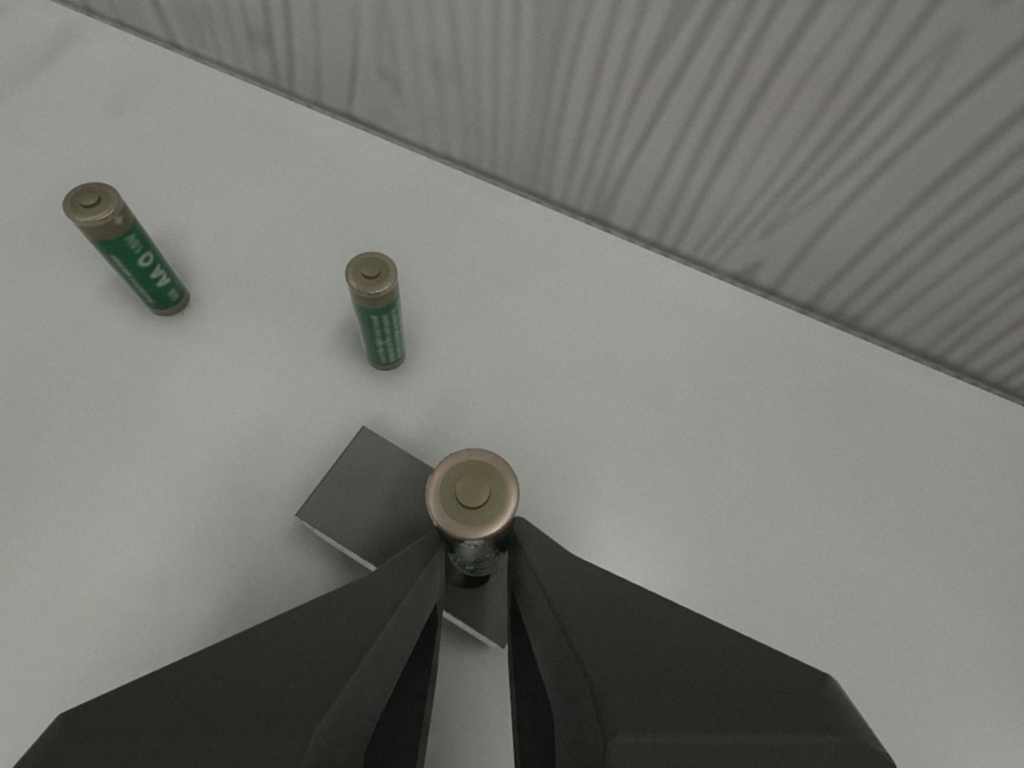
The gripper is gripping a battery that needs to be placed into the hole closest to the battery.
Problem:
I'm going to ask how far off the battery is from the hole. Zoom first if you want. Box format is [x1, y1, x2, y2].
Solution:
[400, 460, 540, 600]
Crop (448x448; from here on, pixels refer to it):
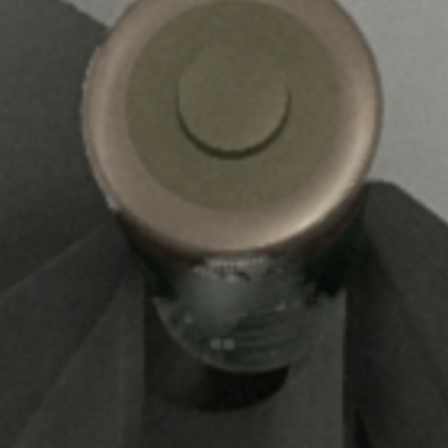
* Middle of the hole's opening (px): [217, 295]
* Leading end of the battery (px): [250, 269]
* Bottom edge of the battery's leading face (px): [247, 373]
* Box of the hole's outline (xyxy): [106, 184, 327, 412]
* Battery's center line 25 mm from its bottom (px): [243, 202]
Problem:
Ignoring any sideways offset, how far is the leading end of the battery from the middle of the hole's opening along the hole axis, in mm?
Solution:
Hard to tell from nearly end-on: about 8 to 24 mm. A side view would settle it.
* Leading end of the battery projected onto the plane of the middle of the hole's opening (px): [240, 293]
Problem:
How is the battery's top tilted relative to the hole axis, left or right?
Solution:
Left
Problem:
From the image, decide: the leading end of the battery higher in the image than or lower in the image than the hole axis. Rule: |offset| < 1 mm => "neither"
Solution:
neither
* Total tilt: 4.7°
